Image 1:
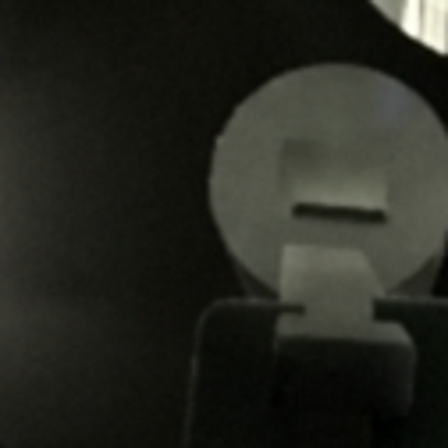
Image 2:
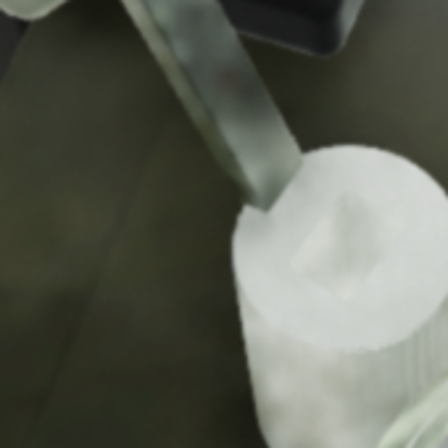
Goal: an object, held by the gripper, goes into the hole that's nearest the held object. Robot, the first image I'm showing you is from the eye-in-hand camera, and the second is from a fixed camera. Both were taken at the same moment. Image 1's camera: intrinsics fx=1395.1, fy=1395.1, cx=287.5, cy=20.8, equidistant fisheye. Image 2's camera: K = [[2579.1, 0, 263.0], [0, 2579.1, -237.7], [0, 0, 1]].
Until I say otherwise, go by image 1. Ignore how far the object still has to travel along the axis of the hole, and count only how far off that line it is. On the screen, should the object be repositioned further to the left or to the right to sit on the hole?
It should be repositioned further to the right.
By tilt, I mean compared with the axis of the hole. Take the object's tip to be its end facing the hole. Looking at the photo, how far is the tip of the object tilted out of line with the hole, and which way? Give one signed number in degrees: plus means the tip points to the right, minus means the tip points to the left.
-2°
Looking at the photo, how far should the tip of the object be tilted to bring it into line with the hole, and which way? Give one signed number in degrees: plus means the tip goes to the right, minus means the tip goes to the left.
2°
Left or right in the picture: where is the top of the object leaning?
Right
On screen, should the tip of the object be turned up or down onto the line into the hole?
down
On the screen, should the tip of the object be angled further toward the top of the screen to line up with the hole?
No
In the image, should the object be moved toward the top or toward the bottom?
Top
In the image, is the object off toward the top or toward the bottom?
Bottom
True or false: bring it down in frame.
False
